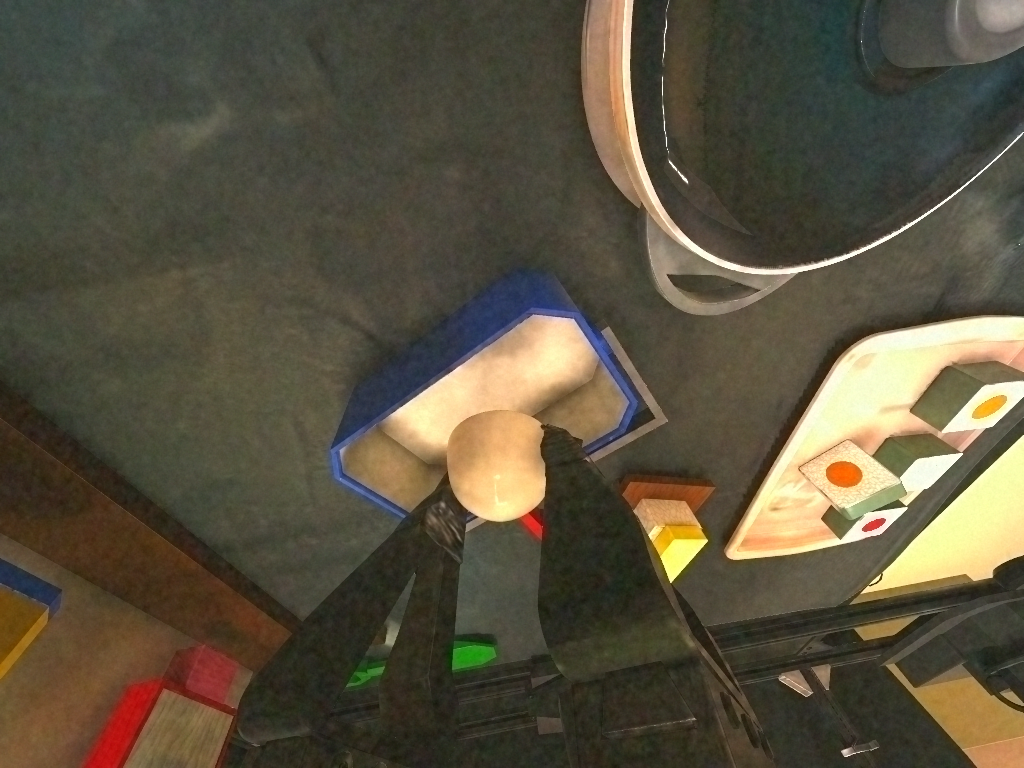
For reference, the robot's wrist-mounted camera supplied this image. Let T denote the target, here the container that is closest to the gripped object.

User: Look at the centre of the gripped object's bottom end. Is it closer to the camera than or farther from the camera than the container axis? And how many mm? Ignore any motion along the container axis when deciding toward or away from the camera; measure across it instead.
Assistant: 10 mm closer
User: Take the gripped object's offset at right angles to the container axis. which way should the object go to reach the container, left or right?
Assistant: left
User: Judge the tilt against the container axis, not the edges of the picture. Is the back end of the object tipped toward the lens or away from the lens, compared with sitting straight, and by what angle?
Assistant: Away from the lens, 4°
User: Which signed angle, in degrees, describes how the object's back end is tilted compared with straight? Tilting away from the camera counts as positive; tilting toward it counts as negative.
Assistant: +4°
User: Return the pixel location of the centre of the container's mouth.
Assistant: [485, 440]
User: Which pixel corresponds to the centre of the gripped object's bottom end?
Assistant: [500, 444]
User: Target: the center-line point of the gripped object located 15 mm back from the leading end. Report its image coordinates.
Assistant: [500, 478]
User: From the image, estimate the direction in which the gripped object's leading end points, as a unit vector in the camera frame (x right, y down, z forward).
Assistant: [-0.04, -0.64, 0.76]
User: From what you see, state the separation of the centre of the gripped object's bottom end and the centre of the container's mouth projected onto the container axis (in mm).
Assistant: 13
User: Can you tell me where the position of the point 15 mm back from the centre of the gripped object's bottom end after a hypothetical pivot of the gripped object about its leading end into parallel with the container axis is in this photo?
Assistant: [504, 475]
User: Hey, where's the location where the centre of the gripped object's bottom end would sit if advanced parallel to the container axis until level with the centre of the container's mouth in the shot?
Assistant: [496, 422]
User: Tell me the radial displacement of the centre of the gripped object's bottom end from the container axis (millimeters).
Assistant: 11
